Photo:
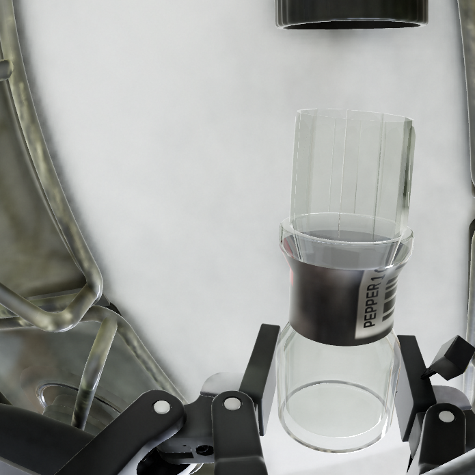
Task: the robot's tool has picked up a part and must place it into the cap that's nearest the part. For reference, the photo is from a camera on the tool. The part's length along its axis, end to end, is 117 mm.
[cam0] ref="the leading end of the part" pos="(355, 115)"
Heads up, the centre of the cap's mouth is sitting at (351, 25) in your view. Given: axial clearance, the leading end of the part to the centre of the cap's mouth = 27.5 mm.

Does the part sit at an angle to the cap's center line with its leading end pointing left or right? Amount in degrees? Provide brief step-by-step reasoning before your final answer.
Leading end at (355, 115)
50 mm back along its center line: (344, 269)
If it were straight, that would be at (358, 252)
The difference has a component of 13.8 px left
At about 2.89 px/mm, that's 13.8 / 2.89 = 4.8 mm
Its back end leans asin(4.8 / 50) = 6° that way, so its leading end points right
=> Right, 6 degrees
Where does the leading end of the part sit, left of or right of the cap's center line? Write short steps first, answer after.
Leading end at (355, 115), cap at (351, 25)
Gap along the axis ≈ 27.5 mm
Pushed straight in, it lands at (353, 26)
Its miss has a component of 2.1 px right
Scale that way ≈ 3.45 px/mm
Offset = 2.1 / 3.45 = 0.6 mm
=> Right
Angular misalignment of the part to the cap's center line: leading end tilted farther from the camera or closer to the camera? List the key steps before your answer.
Leading end at (355, 115)
50 mm back along its center line: (344, 269)
If it were straight, that would be at (358, 252)
The difference has a component of 21.5 px closer to the camera
At about 1.63 px/mm, that's 21.5 / 1.63 = 13.2 mm
Its back end leans asin(13.2 / 50) = 15° that way, so its leading end points farther from the camera
=> Farther
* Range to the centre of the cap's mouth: 10.5 cm
